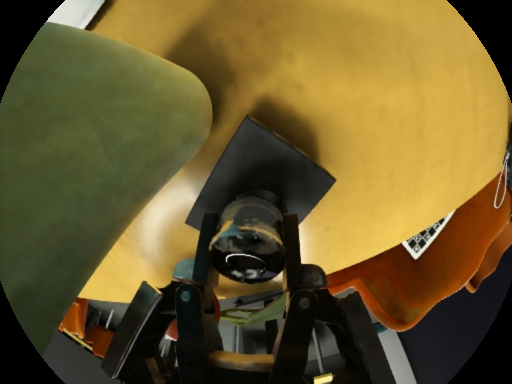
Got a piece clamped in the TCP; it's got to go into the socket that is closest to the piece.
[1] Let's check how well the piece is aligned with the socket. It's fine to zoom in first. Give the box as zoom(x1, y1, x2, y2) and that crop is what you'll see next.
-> zoom(190, 160, 310, 280)
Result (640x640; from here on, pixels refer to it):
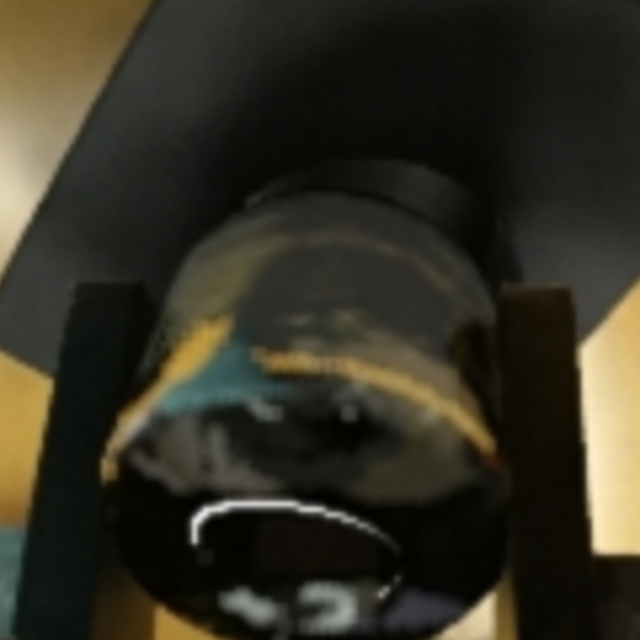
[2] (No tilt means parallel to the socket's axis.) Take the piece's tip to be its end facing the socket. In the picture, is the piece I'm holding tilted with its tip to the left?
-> No
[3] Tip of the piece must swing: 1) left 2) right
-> 1
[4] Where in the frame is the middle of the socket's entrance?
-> (364, 304)
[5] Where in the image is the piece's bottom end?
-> (332, 328)
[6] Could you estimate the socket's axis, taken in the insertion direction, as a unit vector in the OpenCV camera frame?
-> [-0.02, -0.44, 0.90]
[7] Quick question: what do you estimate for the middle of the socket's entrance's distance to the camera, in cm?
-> 11.8 cm
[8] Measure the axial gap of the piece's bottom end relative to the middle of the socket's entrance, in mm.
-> 4.8
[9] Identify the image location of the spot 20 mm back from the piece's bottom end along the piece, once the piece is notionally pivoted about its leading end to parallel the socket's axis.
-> (334, 446)
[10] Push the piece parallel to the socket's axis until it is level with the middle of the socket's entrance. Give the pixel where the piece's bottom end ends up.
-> (332, 305)
